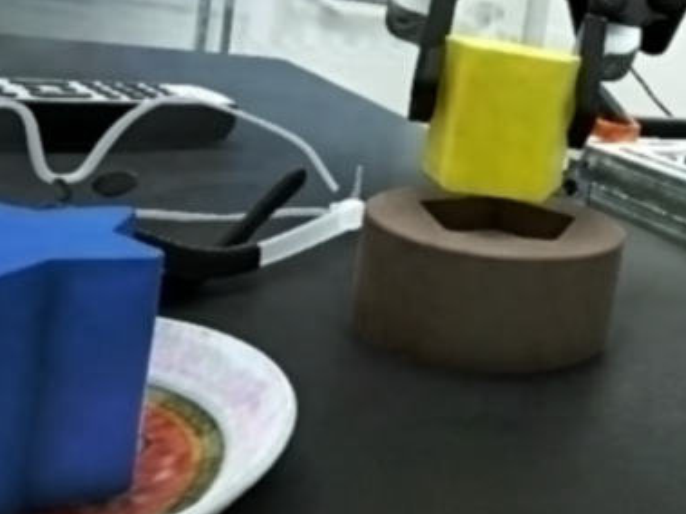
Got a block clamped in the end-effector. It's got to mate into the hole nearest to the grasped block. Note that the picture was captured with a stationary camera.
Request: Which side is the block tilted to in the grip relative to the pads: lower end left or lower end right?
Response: Right

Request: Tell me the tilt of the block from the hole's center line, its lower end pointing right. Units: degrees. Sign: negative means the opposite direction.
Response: -1

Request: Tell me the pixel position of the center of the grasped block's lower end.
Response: [492, 182]

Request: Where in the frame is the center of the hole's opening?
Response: [499, 216]

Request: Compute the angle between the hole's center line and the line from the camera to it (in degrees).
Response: 75

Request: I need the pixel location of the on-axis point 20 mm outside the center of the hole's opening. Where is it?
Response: [510, 148]

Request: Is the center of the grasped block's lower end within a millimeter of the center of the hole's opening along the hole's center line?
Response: No

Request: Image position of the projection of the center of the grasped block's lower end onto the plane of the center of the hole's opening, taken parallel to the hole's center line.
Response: [488, 213]

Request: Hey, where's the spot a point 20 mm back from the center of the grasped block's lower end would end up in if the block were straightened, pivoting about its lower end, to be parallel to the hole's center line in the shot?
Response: [503, 114]
